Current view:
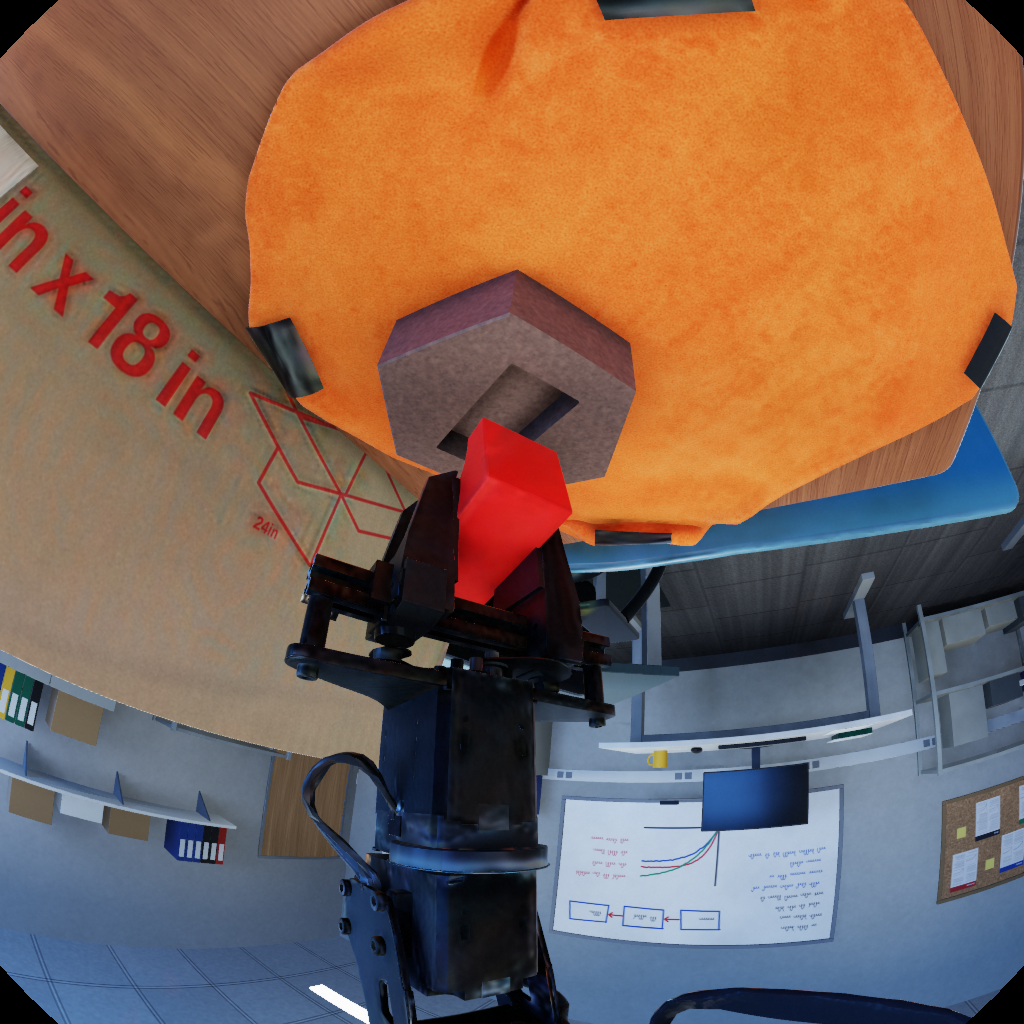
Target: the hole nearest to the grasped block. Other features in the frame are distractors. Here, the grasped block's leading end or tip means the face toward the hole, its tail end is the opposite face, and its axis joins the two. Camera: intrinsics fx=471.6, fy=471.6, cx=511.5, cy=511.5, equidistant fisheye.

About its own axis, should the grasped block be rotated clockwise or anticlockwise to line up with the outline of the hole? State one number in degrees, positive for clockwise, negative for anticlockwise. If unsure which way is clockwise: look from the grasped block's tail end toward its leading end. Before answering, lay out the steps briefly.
Across its leading end, its midline runs from (440, 478) to (511, 507)
Matched to the hole, that would run from (440, 478) to (510, 507)
So it's rolled about 1° anticlockwise
So: +1
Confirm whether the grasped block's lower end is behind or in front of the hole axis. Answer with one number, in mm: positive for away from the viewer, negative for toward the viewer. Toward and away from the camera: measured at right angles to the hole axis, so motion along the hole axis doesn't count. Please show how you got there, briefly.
Leading end at (476, 493), hole at (502, 425)
Gap along the axis ≈ 31.1 mm
Pushed straight in, it lands at (487, 427)
Its miss has a component of 3.5 px away from the viewer
Scale that way ≈ 1.67 px/mm
Offset = 3.5 / 1.67 = 2.1 mm
So: +2.1
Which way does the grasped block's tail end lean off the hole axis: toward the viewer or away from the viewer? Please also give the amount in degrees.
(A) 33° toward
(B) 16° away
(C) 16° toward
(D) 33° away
C
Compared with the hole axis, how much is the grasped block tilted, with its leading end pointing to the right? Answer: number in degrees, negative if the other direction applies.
-8
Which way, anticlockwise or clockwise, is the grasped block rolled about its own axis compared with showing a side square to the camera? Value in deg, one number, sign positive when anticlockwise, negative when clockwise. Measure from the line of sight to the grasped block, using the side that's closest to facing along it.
-32
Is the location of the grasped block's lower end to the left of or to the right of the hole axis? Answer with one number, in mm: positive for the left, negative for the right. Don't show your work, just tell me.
+5.6
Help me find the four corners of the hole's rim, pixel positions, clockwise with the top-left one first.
(511, 363), (580, 402), (495, 474), (435, 447)
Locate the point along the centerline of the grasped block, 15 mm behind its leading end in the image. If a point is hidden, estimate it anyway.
(478, 523)
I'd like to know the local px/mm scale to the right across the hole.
2.6
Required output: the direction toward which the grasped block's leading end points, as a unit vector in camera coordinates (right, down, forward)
[-0.09, -0.70, 0.71]
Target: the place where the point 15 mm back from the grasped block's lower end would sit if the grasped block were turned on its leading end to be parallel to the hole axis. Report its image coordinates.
(470, 530)
